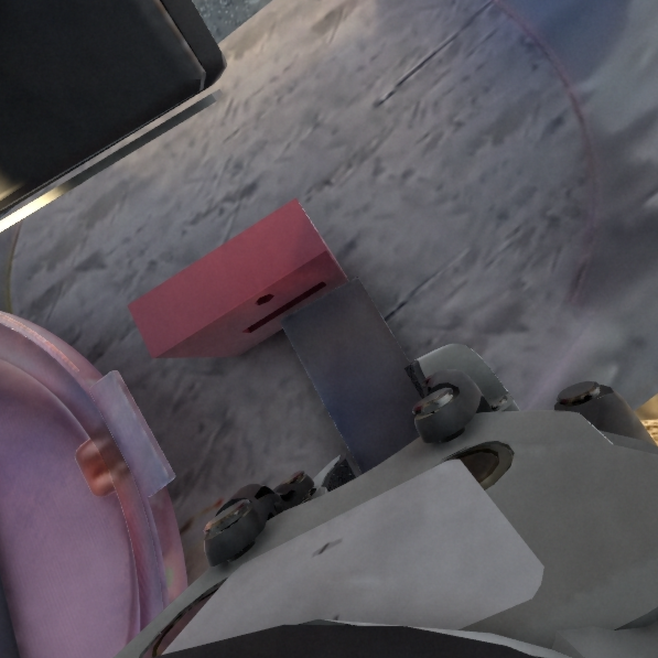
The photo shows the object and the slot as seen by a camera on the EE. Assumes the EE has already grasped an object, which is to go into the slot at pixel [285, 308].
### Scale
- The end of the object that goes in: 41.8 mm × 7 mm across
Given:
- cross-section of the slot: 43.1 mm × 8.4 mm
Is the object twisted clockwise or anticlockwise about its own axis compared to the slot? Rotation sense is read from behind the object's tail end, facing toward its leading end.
clockwise
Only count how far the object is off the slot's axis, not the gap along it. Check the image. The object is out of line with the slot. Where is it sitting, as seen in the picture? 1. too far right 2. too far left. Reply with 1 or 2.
1
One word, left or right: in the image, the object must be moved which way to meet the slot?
left
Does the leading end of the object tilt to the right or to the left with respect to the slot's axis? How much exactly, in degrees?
right, 1°
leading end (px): (318, 298)
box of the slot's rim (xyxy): [240, 280, 327, 333]
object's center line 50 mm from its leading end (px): (372, 393)
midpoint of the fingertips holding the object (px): (400, 443)
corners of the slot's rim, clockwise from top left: (240, 332), (322, 280), (327, 285), (249, 333)
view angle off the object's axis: 74°
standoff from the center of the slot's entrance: 3 mm
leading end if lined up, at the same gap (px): (288, 313)
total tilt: 1°
